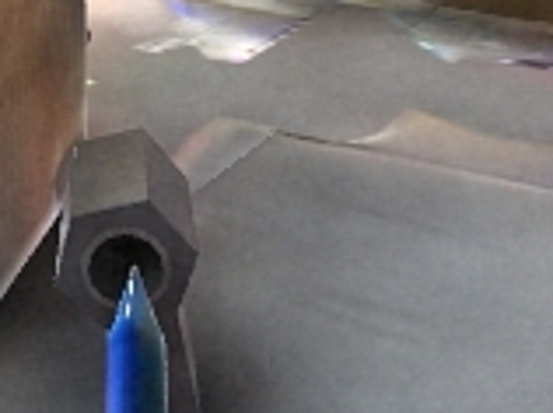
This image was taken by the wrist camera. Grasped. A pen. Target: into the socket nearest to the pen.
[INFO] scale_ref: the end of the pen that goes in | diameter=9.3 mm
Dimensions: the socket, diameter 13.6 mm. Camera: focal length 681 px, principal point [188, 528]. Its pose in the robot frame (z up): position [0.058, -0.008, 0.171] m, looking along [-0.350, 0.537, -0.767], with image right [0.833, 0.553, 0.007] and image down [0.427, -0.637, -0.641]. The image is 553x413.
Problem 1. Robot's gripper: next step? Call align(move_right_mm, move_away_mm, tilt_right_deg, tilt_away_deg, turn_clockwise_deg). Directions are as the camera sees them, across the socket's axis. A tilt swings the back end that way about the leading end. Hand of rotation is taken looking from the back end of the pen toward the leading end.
align(-1.5, 2.3, 0, -11, 0)
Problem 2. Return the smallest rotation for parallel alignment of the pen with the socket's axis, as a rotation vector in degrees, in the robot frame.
[-8, -6, 0]
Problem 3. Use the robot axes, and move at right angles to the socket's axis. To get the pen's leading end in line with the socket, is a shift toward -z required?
Yes
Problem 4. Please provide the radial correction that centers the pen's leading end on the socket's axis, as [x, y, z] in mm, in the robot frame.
[-1.2, -1.0, -2.3]
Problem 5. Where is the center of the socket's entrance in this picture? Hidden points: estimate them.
[126, 271]
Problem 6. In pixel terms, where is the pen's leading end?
[134, 267]
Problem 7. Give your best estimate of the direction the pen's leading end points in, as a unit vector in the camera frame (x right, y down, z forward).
[-0.06, -0.87, 0.49]
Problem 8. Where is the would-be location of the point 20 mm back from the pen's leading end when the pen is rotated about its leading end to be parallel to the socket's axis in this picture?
[136, 332]
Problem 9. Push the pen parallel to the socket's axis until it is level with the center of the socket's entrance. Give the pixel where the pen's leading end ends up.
[134, 259]
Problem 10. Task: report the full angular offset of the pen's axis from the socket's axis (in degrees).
11
